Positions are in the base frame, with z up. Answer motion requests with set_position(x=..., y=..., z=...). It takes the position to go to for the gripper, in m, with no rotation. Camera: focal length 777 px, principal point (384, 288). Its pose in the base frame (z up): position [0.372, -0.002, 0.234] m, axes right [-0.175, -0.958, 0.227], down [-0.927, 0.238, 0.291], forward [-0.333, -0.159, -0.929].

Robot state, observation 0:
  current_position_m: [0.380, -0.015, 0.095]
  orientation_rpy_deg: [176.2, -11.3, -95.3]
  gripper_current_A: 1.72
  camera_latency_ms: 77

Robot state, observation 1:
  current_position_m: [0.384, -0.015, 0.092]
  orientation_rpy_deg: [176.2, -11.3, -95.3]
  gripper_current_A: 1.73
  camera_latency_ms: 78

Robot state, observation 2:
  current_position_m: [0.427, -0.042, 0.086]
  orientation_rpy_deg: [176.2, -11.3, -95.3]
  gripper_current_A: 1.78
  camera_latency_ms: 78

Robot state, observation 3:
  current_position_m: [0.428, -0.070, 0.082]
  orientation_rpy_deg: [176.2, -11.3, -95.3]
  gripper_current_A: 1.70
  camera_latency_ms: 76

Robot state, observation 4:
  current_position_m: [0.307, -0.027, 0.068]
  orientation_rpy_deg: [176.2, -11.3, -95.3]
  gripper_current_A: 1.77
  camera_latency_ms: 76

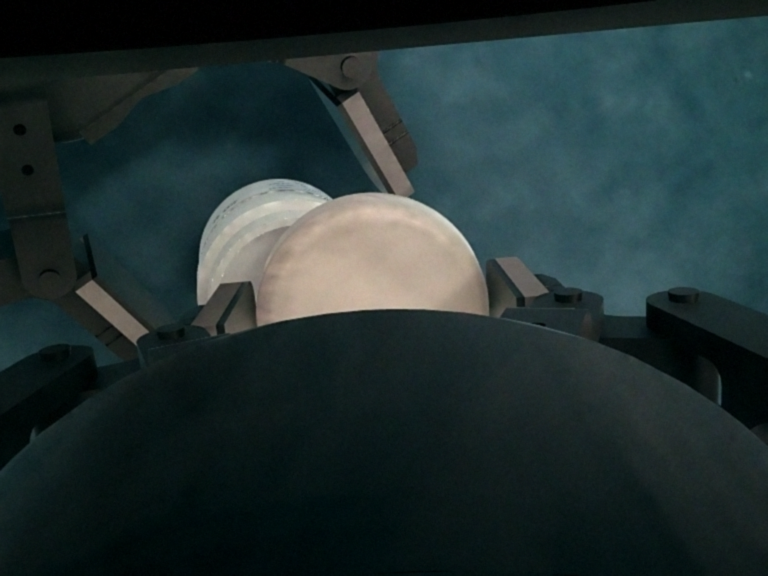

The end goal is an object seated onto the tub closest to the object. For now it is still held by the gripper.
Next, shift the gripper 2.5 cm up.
set_position(x=0.307, y=-0.027, z=0.093)
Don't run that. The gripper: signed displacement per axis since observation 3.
[-0.121, 0.043, -0.014]
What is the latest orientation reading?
[176.2, -11.3, -95.3]
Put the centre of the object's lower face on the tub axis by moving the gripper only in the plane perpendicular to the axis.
set_position(x=0.309, y=-0.010, z=0.068)
